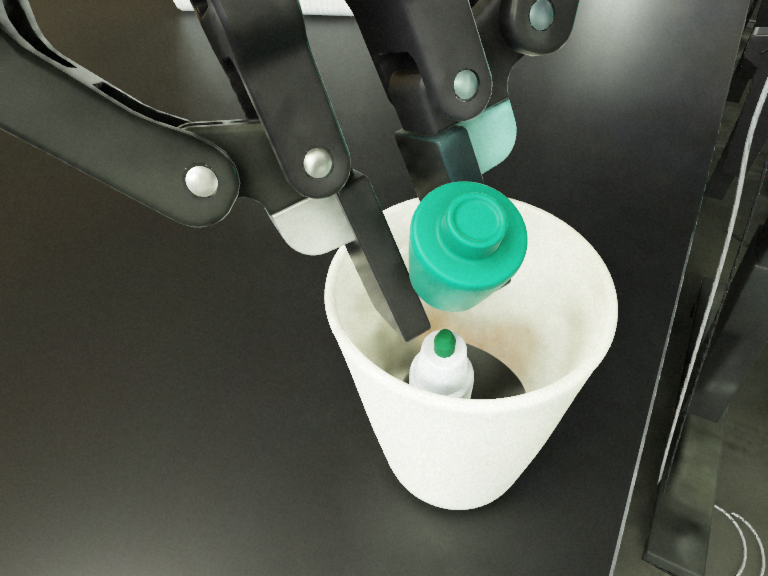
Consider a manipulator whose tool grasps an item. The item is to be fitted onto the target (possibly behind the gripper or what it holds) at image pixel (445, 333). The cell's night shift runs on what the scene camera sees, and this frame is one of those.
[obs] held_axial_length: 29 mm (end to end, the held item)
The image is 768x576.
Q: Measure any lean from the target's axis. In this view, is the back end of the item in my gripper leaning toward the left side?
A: No
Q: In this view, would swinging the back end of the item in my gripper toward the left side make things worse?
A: No
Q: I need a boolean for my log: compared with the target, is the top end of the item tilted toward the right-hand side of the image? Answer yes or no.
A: yes
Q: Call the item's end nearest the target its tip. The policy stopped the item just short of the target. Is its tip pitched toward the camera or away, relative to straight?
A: Its tip is pitched away from the camera.
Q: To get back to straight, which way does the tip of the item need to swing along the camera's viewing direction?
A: Toward the camera
